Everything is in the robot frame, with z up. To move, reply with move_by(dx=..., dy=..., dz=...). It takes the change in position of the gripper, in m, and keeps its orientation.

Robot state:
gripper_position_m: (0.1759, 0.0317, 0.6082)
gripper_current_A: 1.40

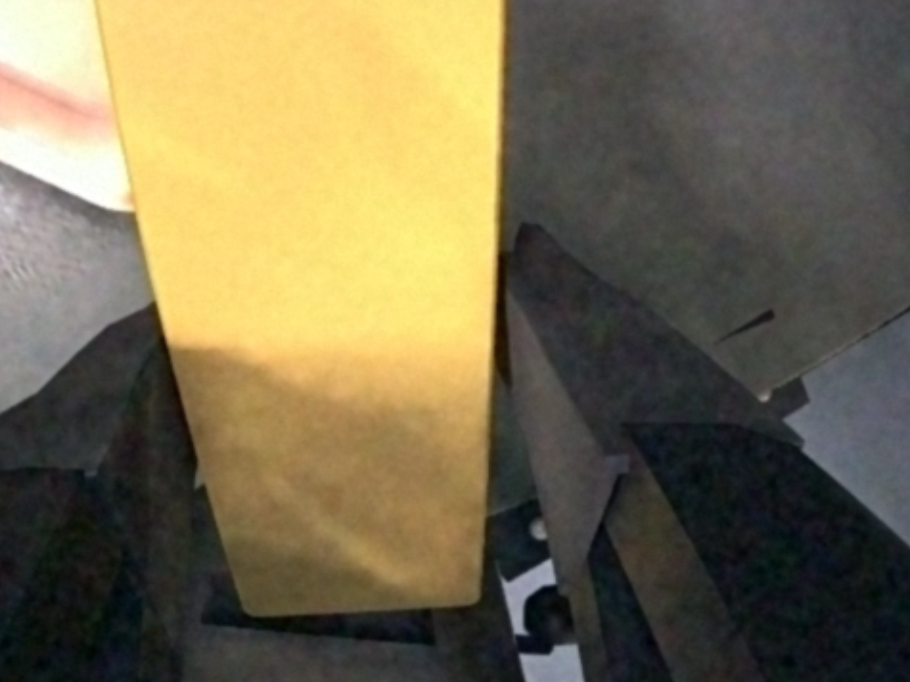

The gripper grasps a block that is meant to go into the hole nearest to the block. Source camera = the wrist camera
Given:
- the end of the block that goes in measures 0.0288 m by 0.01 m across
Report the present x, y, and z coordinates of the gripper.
(0.1759, 0.0317, 0.6082)
